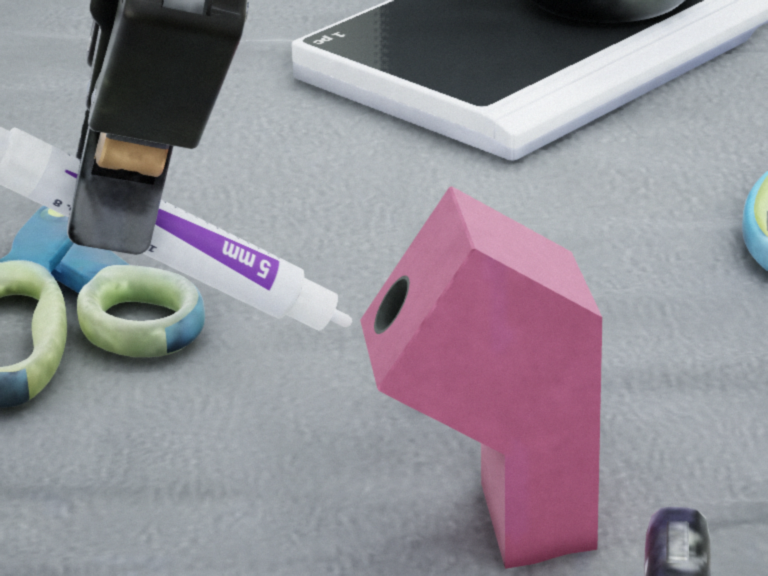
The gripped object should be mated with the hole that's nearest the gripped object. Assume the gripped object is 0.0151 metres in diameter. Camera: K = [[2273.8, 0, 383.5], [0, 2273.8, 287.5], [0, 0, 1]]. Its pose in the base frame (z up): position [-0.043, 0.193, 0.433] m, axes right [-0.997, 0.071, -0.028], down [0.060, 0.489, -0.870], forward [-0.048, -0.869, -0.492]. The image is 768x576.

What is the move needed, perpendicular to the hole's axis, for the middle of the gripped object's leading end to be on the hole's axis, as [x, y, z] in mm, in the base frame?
[-5.0, -4.1, 7.4]
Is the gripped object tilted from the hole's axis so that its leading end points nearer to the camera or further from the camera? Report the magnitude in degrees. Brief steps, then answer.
Leading end at x=351, y=323
50 mm back along its center line: x=193, y=246
If it were straight, that would be at x=194, y=242
The difference has a component of 0.7 px nearer to the camera
At about 0.89 px/mm, that's 0.7 / 0.89 = 0.8 mm
Its rear end leans asin(0.8 / 50) = 1° that way, so its leading end points further from the camera
Answer: further, 1 deg
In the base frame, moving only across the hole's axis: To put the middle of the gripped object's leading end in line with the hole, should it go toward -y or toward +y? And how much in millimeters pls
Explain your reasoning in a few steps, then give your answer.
Move toward the bottom of the picture ≈ -9.8 mm, along [0.51, 0.41, -0.75]
Move further from the camera ≈ 0.1 mm, along [0.23, -0.91, -0.34]
y: -9.8 × 0.41 + 0.1 × -0.91 = -4.1 mm
Answer: -y, 4.1 mm
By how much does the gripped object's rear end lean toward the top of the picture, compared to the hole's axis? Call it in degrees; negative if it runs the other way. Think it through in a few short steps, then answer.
Leading end at x=351, y=323
50 mm back along its center line: x=193, y=246
If it were straight, that would be at x=194, y=242
The difference has a component of 4.0 px toward the bottom of the picture
At about 3.72 px/mm, that's 4.0 / 3.72 = 1.1 mm
Its rear end leans asin(1.1 / 50) = 1° that way, so its leading end points toward the top of the picture
Answer: -1
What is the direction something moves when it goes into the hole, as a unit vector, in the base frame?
[-0.83, 0.00, -0.56]
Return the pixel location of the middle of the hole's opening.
x=391, y=304
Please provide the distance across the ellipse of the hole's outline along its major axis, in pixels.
57 px
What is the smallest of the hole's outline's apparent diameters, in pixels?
19 px
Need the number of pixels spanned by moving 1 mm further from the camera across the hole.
1.2
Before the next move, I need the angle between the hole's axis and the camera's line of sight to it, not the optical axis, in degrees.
71 deg
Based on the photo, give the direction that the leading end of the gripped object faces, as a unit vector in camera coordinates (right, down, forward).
[0.84, 0.42, 0.33]
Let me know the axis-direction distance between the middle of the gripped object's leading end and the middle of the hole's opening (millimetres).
8.0 mm
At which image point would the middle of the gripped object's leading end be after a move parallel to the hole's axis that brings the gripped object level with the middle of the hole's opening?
x=375, y=336
